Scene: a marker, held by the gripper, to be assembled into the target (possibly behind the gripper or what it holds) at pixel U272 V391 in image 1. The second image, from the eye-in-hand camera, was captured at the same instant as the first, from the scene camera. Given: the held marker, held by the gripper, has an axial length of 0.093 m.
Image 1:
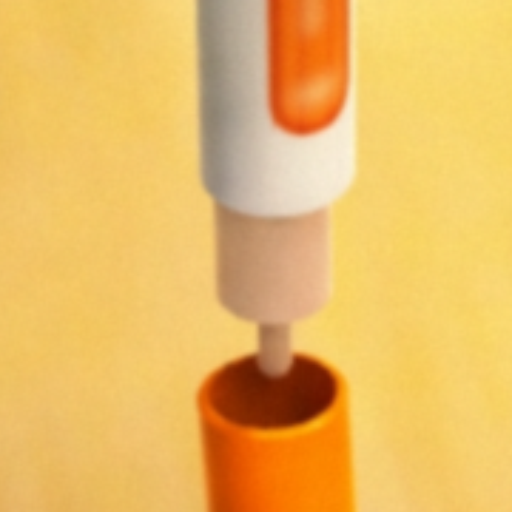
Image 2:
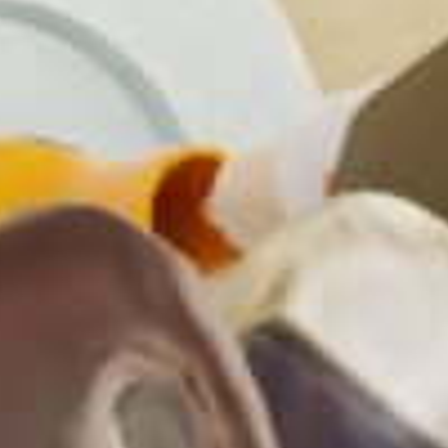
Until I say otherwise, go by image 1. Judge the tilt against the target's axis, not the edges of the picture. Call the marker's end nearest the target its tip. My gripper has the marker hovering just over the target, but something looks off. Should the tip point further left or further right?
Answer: Further right.
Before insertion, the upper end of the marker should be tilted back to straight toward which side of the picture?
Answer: Left
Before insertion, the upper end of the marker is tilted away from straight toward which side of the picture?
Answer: Right
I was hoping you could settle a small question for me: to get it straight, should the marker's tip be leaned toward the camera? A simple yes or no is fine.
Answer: Yes
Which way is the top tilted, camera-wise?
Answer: Toward the camera.
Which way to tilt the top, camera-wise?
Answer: Away from the camera.
